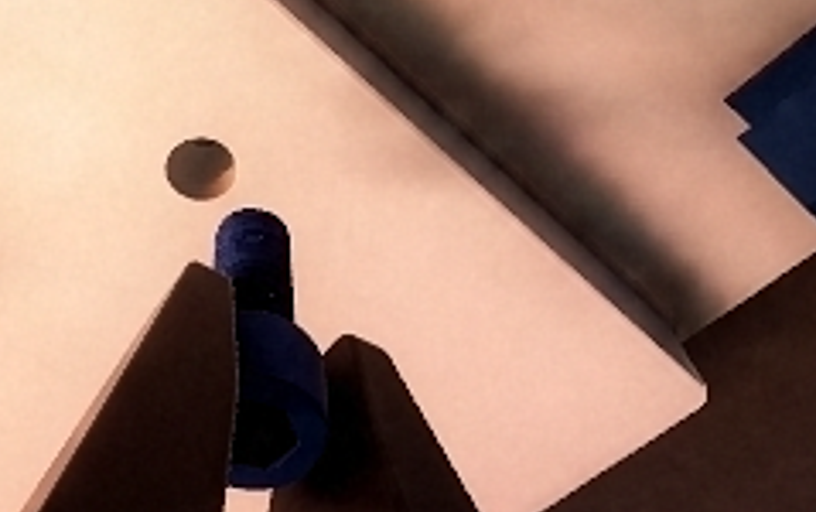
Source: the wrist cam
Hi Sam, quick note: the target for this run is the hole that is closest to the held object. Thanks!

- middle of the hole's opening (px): (201,170)

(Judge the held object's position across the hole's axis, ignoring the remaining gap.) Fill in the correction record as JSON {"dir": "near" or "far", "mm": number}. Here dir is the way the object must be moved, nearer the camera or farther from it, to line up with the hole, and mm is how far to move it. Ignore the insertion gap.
{"dir": "far", "mm": 2.3}

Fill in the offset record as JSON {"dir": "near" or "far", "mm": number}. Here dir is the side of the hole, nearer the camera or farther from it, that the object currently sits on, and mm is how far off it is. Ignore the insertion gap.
{"dir": "near", "mm": 2.3}
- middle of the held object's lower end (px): (252,236)
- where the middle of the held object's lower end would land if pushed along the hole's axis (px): (251,155)
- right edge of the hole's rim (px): (237,171)
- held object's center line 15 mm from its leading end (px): (252,327)
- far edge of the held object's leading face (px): (250,268)
